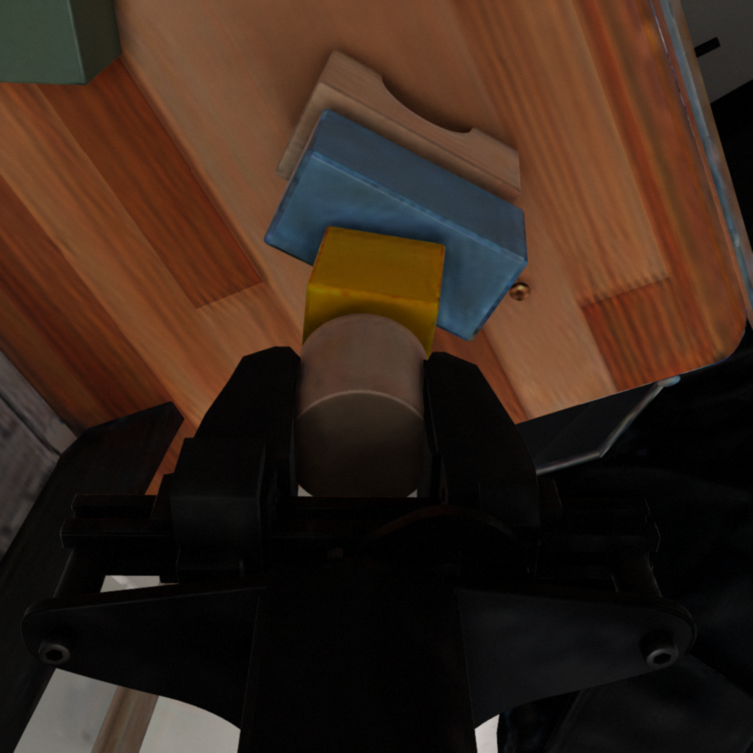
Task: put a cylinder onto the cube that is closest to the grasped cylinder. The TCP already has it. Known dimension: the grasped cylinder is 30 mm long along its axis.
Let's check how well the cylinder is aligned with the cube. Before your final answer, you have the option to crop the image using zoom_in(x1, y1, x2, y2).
zoom_in(220, 220, 490, 490)
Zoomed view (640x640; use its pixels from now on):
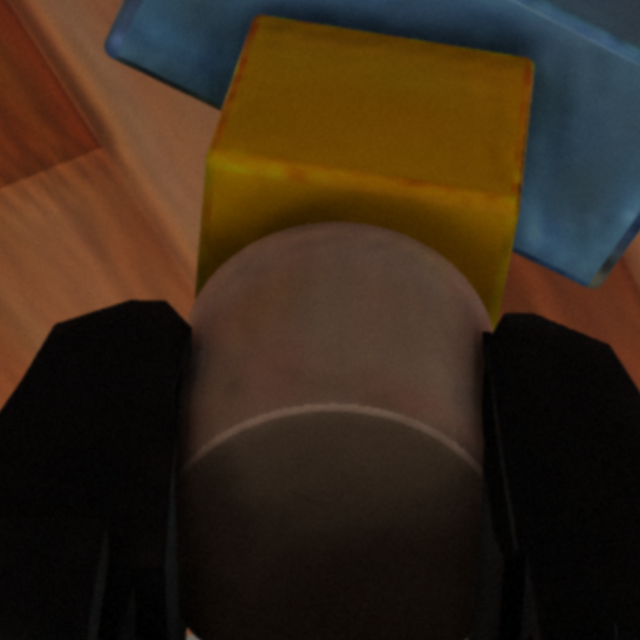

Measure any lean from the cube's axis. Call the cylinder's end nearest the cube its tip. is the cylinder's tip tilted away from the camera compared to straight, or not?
yes

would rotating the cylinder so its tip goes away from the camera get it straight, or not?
no

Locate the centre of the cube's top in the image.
x=345, y=303

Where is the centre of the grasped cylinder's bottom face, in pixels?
x=338, y=355

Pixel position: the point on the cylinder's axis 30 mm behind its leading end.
x=336, y=555

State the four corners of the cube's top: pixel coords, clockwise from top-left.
x=203, y=153, x=522, y=204, x=476, y=441, x=184, y=394

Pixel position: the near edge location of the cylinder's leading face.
x=365, y=219

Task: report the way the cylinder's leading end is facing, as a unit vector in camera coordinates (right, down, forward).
[-0.01, -0.55, 0.84]

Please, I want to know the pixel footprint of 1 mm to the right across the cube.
10.4

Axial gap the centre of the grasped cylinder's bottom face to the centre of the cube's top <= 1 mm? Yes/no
no

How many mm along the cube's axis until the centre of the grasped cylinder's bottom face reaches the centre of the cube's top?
8 mm

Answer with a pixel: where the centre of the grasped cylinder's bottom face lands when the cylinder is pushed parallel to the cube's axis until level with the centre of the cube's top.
x=349, y=304

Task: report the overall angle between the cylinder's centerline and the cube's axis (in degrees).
7.7°
